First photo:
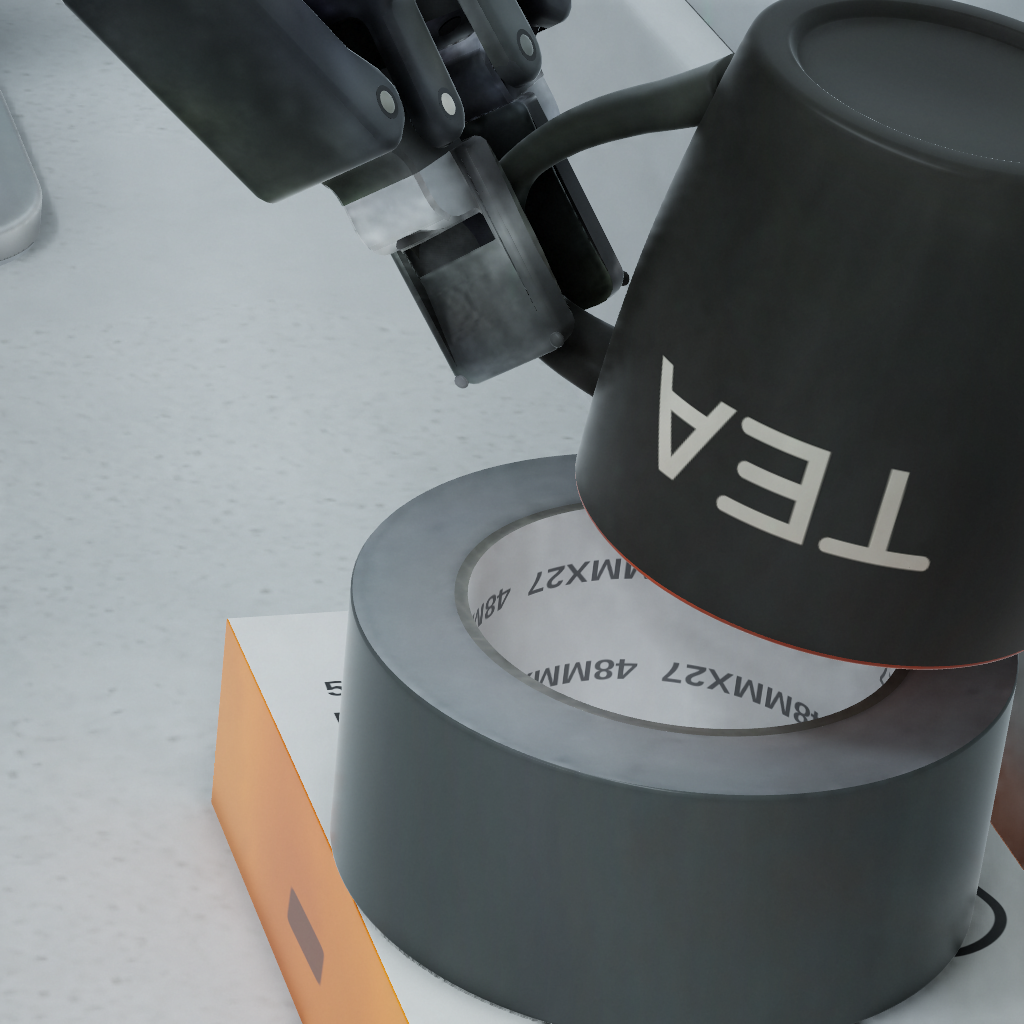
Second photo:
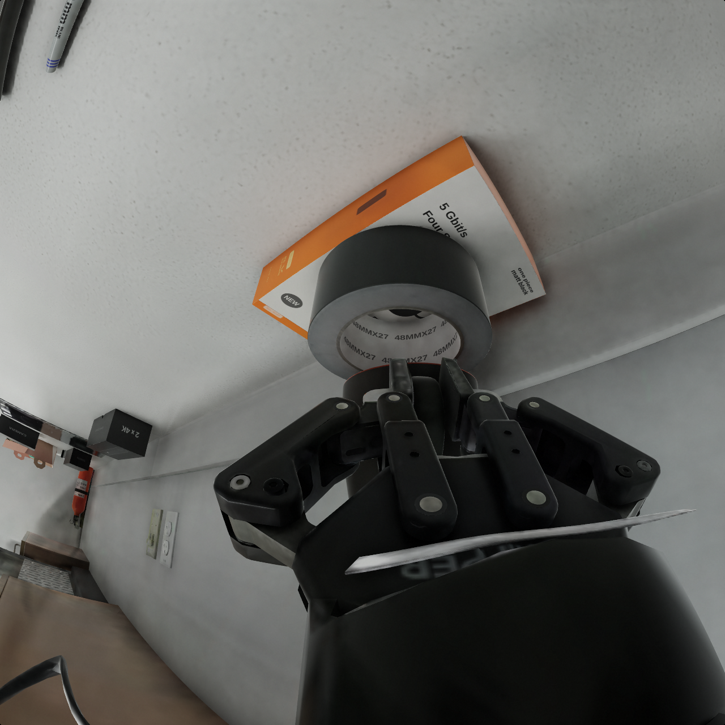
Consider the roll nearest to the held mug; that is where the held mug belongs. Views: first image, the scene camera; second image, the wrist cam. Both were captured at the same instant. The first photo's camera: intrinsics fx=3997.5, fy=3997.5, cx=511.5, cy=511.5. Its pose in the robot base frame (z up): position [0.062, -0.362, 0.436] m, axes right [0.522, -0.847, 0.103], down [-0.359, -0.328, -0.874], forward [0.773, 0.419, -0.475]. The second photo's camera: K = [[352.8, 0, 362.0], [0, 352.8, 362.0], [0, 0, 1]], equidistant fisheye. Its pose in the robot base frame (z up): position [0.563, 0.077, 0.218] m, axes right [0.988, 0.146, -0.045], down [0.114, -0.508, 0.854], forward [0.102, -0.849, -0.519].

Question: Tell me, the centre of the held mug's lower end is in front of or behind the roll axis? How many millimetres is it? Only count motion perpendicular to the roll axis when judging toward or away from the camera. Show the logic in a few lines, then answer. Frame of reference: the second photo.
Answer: The second photo: leading end at (410,389), roll at (400,347)
The first photo: leading end at (822,527), roll at (685,610)
Let g be the gap along the axis, d the offset away from the second photo's camera, and s the offset to the right in the second photo
s ≈ 6.0 mm
In the second photo it looks 27.0 mm out along the axis: 0.83 g + 0.56 d - 0.01 s = 27.0
In the first photo it looks 21.2 mm across the axis (right is positive): 0.98 d + 0.18 s = 21.2
Solving: g = 18.8 mm, d = 20.5 mm
=> Behind, 20.5 mm

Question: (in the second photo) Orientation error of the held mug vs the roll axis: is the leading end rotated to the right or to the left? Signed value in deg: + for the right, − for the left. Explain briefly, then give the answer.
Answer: Leading end at (410,389)
10 mm back along its center line: (410,403)
If it were straight, that would be at (410,403)
The difference has a component of 0.1 px to the right
At about 1.55 px/mm, that's 0.1 / 1.55 = 0.1 mm
Its rear end leans asin(0.1 / 10) = 1° that way, so its leading end points to the left
=> -1

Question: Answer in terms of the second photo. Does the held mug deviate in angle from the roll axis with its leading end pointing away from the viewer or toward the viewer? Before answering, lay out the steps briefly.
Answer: If it were straight, the held mug would be seen about 63° from end-on
It's seen about 70° from end-on
Its rear end leans 70 - 63 = 7° away from the viewer, so its leading end points toward the viewer
=> Toward
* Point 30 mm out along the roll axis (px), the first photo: (707,458)
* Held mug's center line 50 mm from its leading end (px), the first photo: (901,273)
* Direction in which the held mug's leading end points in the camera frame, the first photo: [-0.22, 0.84, 0.49]
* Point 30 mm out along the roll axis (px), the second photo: (400,390)
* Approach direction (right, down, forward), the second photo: [0.05, -0.85, 0.52]
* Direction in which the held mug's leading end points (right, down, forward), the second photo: [0.02, -0.91, 0.41]
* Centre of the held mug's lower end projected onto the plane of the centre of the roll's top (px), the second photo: (409,364)
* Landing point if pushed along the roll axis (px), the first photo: (807,622)

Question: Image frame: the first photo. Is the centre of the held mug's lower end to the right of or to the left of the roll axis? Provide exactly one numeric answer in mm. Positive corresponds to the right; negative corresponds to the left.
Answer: 21.2

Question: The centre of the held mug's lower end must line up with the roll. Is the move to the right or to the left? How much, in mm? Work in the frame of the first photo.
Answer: Left, 21.2 mm

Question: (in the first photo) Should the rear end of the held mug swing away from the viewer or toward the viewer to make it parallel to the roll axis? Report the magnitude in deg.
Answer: Away, 1°
